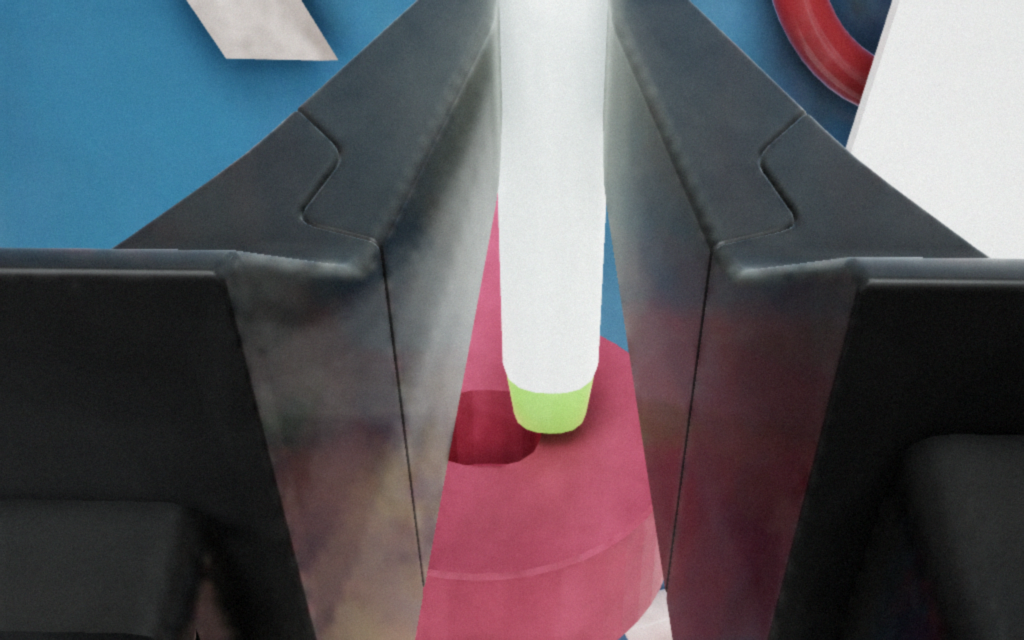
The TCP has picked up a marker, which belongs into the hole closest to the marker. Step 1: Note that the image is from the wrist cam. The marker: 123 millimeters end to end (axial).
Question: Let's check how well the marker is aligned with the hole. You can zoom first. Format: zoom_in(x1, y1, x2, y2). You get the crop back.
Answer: zoom_in(360, 170, 770, 580)
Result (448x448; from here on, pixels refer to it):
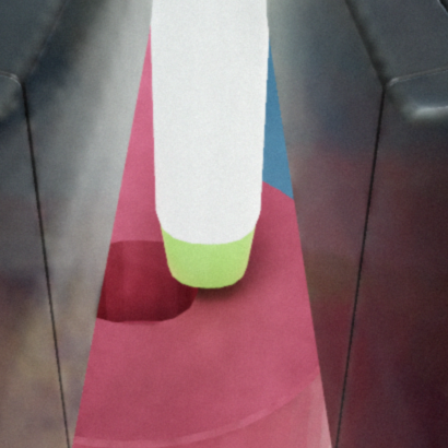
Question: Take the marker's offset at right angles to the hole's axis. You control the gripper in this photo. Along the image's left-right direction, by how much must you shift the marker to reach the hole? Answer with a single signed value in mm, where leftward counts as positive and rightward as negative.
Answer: +8.2 mm
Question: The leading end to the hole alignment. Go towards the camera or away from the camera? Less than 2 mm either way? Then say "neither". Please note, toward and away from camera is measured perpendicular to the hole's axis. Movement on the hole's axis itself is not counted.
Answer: neither
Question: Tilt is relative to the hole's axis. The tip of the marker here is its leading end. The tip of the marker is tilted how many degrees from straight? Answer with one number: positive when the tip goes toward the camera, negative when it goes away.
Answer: -9°
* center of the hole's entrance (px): (137, 280)
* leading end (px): (207, 262)
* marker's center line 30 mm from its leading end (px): (209, 70)
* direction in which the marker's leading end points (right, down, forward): [0.02, 0.69, 0.72]
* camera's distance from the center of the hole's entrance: 15.8 cm
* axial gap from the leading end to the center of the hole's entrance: 3.0 mm
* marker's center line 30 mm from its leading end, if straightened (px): (208, 43)
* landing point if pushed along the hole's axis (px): (207, 280)
